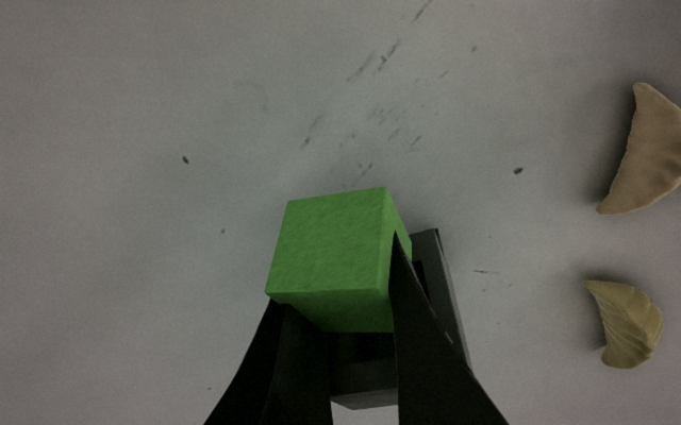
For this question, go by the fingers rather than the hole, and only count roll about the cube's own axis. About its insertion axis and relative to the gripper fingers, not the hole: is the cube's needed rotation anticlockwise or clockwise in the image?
anticlockwise

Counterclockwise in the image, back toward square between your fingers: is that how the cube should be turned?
Yes

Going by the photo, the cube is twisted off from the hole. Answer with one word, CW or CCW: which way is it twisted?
CW

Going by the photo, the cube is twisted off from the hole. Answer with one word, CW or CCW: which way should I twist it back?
CCW

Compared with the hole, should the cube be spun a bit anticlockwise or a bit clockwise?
anticlockwise

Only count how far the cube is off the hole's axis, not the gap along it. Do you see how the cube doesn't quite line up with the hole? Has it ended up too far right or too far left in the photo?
It's ended up too far left.

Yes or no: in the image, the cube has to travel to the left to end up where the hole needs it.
No

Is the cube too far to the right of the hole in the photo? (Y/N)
N

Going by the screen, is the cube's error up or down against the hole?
The error is up on the screen.

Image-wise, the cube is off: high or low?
High
